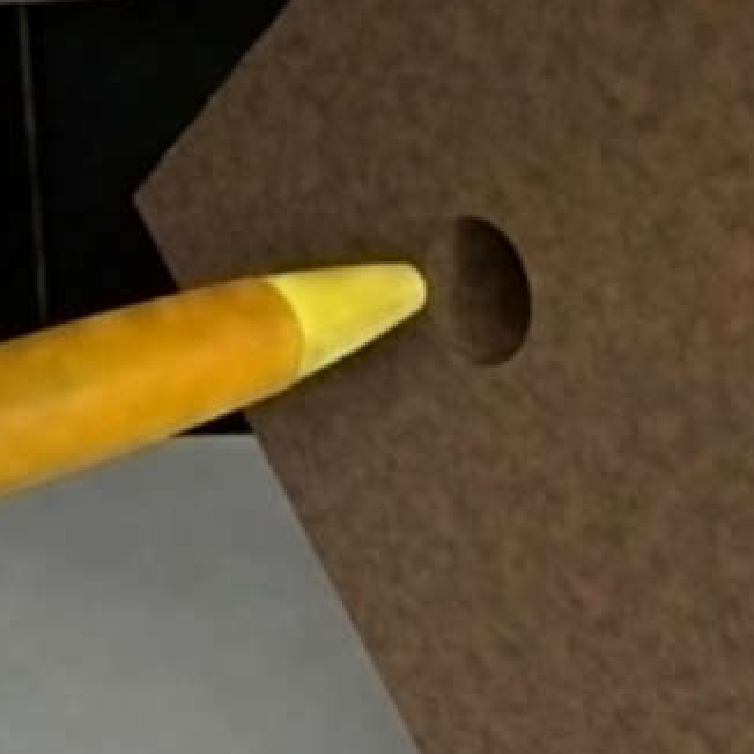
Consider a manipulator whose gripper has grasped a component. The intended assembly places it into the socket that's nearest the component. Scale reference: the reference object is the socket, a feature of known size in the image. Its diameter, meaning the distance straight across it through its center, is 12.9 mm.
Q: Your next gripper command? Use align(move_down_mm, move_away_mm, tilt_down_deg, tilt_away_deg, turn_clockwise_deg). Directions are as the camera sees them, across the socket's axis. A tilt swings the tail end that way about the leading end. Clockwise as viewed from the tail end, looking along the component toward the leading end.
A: align(1.7, -4.9, -4, -2, 0)
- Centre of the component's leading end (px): [410, 286]
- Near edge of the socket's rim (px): [528, 280]
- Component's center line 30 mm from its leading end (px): [116, 381]
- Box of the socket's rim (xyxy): [424, 216, 531, 366]
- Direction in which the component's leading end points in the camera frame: [0.66, -0.32, 0.68]
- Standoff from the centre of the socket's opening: 0.003 m
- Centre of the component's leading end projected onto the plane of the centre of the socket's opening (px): [434, 281]
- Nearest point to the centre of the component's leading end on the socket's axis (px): [453, 297]
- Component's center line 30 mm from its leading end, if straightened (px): [117, 353]
